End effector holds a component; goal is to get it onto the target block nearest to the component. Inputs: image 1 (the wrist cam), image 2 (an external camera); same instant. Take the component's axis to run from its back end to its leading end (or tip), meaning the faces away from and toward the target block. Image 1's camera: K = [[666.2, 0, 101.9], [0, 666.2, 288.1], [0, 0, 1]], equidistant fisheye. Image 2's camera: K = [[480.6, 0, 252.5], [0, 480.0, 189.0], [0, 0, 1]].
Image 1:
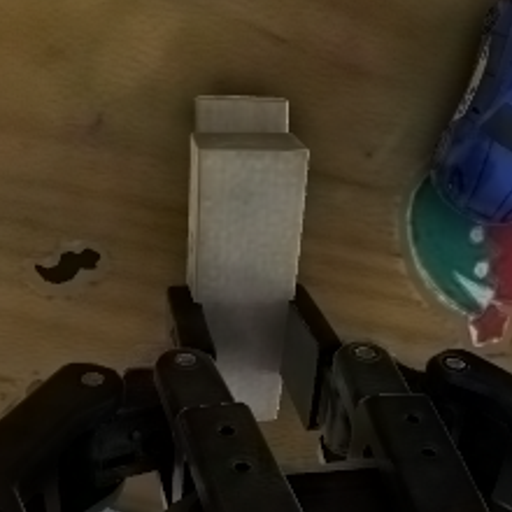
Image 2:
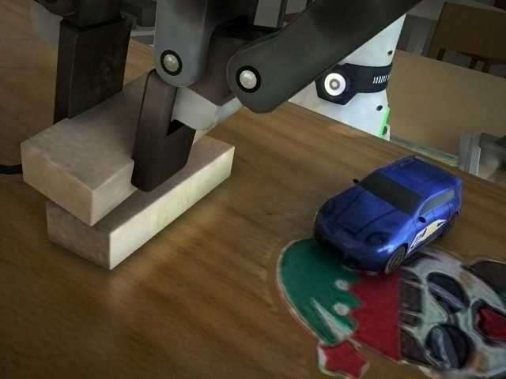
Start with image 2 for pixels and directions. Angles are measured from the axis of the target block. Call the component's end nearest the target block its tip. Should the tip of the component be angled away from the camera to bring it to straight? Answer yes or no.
no

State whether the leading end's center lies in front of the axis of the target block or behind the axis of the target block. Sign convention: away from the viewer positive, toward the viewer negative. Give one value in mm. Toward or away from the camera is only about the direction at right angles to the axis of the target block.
-4.7

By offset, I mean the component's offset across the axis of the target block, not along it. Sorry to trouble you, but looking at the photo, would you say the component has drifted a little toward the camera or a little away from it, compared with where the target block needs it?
toward

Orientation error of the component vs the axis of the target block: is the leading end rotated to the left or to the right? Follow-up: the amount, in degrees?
Left, 4°

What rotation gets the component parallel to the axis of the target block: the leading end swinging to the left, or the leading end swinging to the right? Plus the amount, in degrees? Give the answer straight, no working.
Right, 4°

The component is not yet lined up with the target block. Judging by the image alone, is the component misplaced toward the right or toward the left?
Toward the left

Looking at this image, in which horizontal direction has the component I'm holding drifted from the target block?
To the left.

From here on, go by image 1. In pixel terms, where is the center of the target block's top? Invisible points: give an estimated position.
[238, 237]

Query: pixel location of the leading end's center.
[234, 273]

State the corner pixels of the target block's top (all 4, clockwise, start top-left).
[193, 96], [289, 99], [275, 366], [188, 362]

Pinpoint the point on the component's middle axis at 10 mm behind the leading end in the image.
[241, 292]

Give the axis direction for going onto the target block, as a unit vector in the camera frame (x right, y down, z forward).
[0.20, -0.32, 0.93]

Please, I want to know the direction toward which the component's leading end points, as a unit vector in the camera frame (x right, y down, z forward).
[-0.01, -0.48, 0.88]

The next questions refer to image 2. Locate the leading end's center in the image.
[144, 141]

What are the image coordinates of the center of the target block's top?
[155, 169]

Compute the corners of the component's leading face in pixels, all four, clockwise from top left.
[22, 181], [180, 81], [233, 112], [91, 228]

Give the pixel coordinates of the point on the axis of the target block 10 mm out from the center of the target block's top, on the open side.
[157, 143]

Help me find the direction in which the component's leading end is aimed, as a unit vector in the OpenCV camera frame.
[-0.26, 0.68, 0.69]

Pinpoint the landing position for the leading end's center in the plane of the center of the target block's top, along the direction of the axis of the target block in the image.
[142, 175]

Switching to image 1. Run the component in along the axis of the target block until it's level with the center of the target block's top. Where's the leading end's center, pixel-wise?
[234, 259]

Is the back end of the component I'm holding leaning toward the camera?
No.

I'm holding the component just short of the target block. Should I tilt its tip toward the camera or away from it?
Away from the camera.

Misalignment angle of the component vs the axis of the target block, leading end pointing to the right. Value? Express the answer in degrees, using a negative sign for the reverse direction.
-11

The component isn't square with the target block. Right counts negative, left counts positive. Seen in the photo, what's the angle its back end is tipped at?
-11°
